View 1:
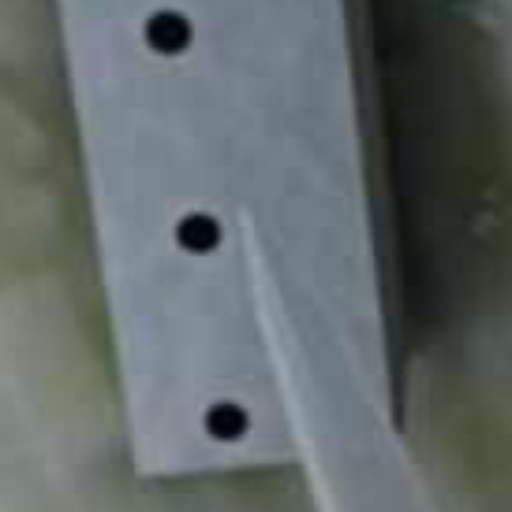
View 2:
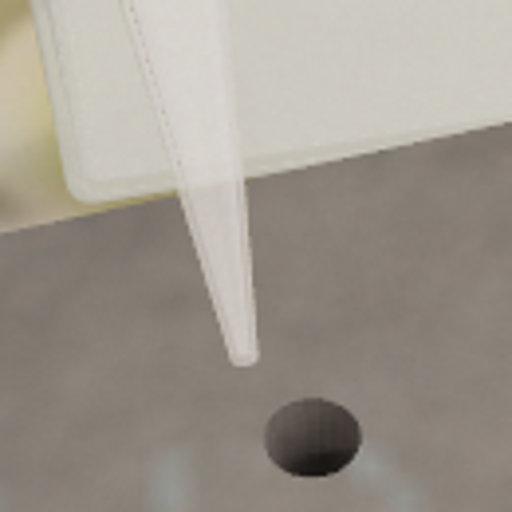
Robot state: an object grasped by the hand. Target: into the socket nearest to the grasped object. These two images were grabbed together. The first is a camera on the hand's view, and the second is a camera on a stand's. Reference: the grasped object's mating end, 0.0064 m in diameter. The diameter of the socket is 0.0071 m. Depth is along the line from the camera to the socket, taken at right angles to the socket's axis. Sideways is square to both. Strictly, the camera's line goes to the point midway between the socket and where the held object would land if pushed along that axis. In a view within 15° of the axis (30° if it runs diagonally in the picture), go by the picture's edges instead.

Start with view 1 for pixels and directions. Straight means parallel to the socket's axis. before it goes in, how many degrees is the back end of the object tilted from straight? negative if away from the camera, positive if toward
+10°
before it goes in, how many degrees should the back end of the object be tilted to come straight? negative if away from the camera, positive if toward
-10°
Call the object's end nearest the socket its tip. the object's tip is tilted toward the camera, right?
no
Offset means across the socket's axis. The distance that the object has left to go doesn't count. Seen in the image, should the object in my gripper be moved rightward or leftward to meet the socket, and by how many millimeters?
Leftward, 6 mm
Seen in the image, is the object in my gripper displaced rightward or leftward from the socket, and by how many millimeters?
Rightward, 6 mm
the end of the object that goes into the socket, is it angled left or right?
left
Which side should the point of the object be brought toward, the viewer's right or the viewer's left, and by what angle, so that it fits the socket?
The viewer's right, 14°
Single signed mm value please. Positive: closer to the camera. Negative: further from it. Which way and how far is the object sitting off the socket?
6
